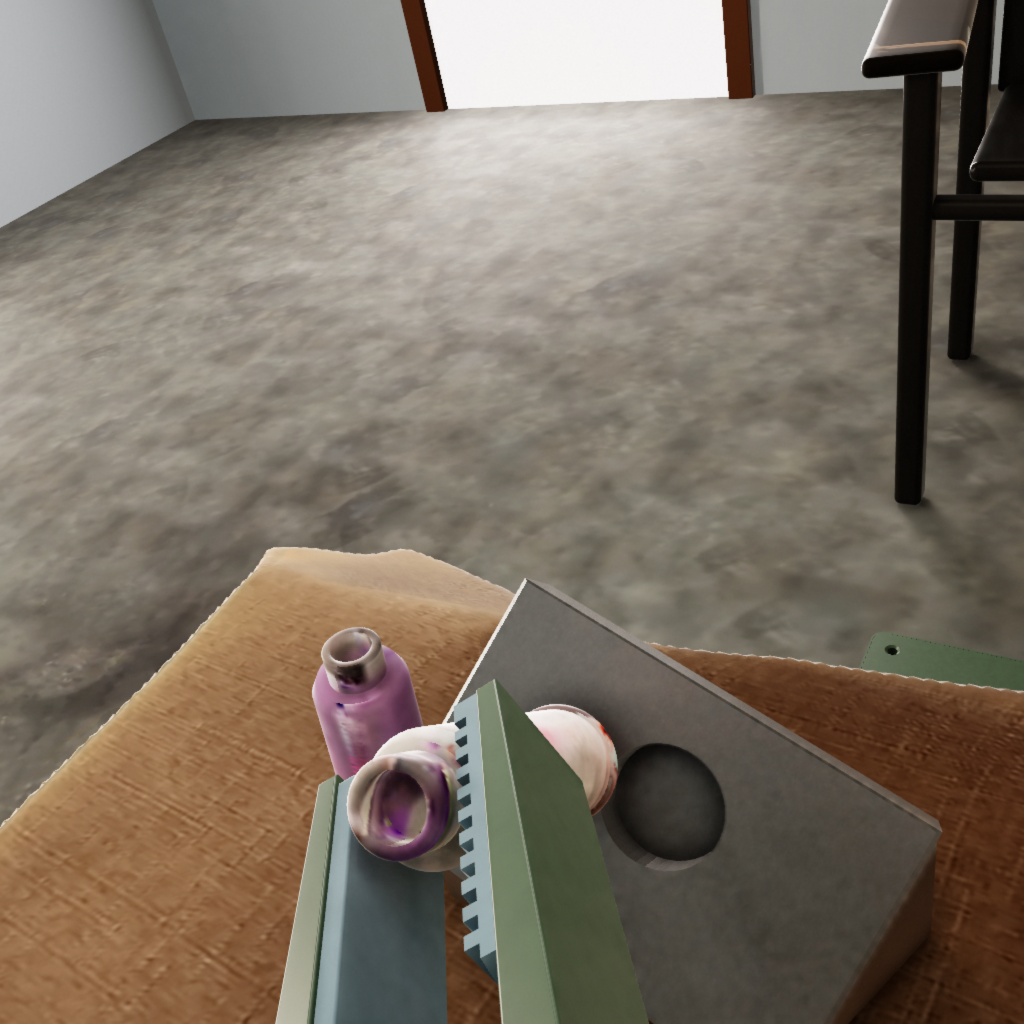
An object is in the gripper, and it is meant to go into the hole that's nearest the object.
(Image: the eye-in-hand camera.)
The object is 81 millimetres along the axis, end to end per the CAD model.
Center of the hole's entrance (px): [661, 806]
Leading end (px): [561, 763]
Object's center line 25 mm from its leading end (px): [522, 770]
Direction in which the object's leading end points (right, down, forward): [0.33, 0.16, 0.93]
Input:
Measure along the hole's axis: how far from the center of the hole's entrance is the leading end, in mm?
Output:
Hard to tell from nearly end-on: about 6 to 30 mm. A side view would help.
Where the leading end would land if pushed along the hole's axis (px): [576, 759]
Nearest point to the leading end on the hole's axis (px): [650, 812]
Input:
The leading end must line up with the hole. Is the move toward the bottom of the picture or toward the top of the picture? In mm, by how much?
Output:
9.0 mm down
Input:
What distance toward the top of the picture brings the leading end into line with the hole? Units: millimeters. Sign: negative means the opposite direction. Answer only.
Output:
-9.0
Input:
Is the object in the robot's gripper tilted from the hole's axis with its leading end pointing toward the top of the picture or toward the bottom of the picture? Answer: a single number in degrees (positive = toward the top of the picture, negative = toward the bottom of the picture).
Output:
-1.1
